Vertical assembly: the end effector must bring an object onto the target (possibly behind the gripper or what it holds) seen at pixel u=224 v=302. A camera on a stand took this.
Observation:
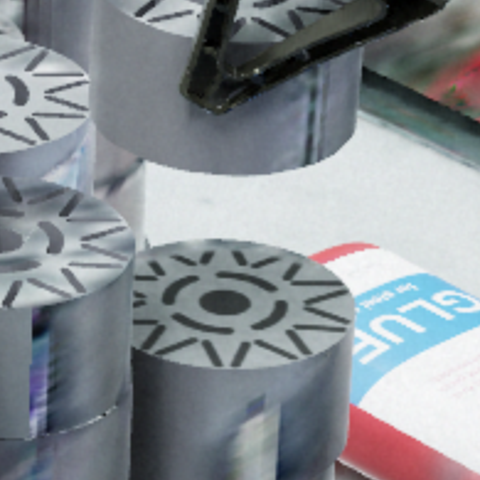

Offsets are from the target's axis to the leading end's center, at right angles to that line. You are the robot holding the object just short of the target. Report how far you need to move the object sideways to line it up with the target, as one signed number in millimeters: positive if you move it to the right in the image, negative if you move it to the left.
+3.4 mm
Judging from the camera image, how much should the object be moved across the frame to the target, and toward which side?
3.4 mm toward the right
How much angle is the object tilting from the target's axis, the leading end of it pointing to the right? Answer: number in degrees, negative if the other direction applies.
-1
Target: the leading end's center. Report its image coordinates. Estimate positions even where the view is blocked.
(222, 112)
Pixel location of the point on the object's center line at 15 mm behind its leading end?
(225, 64)
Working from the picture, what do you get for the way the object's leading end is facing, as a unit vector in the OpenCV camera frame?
[-0.07, 0.87, 0.48]
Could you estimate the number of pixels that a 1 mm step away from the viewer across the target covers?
1.7
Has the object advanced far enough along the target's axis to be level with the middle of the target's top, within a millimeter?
no
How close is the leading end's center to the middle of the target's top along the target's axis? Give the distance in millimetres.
60.3 mm
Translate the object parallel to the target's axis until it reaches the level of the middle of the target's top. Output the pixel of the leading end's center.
(212, 301)
